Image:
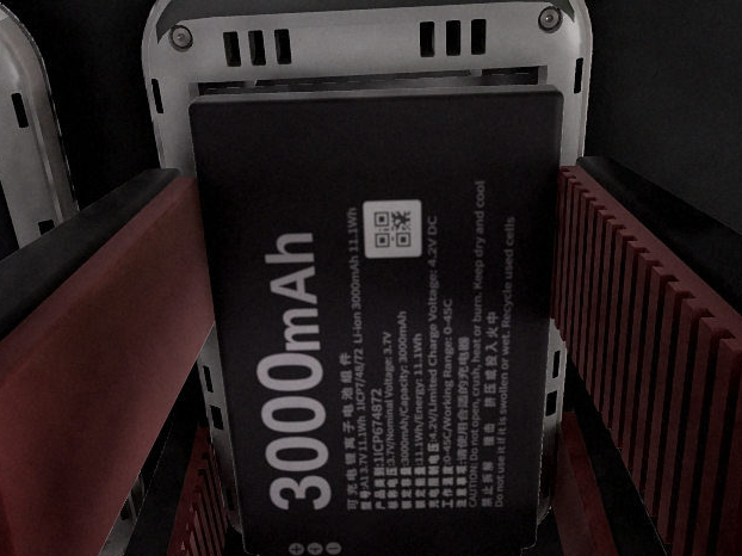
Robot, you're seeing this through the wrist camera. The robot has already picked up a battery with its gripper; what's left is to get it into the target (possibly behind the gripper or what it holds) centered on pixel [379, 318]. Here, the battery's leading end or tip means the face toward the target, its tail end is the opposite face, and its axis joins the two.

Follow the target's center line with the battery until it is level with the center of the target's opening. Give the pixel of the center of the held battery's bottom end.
(382, 318)
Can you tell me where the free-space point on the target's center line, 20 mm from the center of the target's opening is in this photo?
(382, 389)
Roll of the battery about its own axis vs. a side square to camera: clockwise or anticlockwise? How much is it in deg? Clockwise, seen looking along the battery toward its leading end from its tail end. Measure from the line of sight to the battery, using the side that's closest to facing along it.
anticlockwise, 1.1 deg
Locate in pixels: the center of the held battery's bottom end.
(383, 342)
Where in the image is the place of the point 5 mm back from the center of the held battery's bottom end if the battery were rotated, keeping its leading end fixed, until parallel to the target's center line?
(384, 360)
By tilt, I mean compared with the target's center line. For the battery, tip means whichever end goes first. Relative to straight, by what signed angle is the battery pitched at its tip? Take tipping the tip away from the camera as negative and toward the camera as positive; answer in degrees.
-5.2°
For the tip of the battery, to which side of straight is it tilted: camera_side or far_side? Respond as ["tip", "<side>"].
["tip", "far_side"]
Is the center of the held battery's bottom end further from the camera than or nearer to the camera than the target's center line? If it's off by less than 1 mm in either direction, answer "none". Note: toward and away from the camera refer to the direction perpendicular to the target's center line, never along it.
none
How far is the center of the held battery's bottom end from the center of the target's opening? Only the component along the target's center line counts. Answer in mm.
8 mm
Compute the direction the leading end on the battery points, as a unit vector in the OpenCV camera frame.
[0.00, -0.45, 0.89]
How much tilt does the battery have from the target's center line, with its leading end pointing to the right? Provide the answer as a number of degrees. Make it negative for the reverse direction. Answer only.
0.9
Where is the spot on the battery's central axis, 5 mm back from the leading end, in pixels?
(383, 358)
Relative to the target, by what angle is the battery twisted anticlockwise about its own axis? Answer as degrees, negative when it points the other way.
-0.9
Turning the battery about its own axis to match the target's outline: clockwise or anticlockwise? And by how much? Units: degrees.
anticlockwise, 0.9 deg
